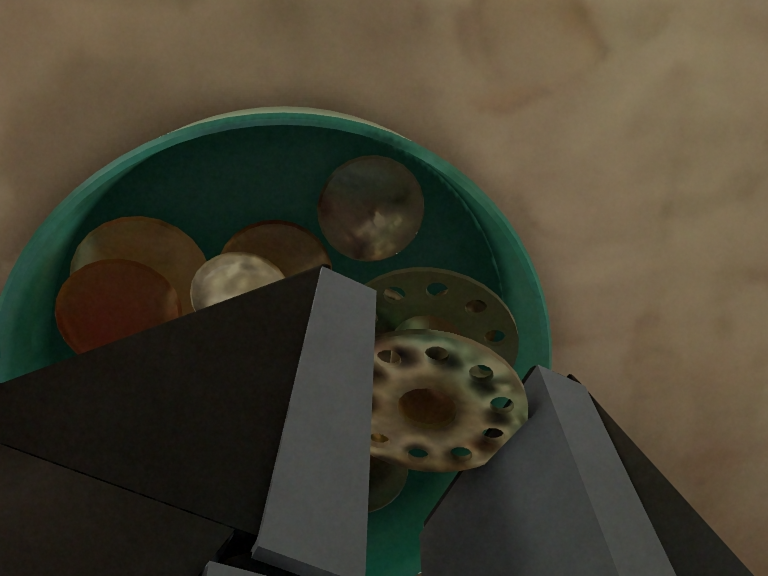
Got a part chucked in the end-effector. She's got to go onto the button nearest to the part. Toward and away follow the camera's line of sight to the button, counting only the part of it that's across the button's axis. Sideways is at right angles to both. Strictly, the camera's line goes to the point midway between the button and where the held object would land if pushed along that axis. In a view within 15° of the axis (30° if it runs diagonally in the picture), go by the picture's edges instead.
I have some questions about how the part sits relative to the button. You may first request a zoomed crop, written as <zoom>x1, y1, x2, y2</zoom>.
<zoom>180, 0, 650, 470</zoom>
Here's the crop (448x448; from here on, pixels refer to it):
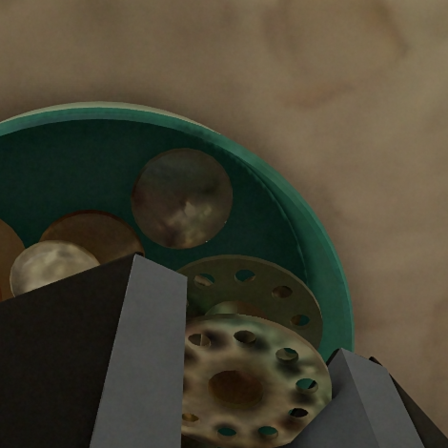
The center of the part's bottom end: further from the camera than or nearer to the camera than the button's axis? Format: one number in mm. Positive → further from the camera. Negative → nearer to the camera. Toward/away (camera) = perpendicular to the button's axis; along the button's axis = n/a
6
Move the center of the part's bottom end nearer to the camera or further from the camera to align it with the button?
nearer
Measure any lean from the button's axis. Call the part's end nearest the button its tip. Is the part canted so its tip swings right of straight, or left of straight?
Right
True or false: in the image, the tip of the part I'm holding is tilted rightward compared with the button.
True
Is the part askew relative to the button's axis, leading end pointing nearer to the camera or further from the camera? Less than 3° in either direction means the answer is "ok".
nearer
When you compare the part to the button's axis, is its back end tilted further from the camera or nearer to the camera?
further
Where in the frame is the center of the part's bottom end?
(237, 322)
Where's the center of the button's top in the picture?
(183, 201)
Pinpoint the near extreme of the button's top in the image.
(157, 156)
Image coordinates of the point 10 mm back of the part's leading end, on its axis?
(231, 383)
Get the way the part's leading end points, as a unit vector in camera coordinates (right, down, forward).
[0.11, -0.60, 0.79]
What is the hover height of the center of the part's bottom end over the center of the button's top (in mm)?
37
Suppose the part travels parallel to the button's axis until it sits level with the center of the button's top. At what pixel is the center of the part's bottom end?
(189, 236)
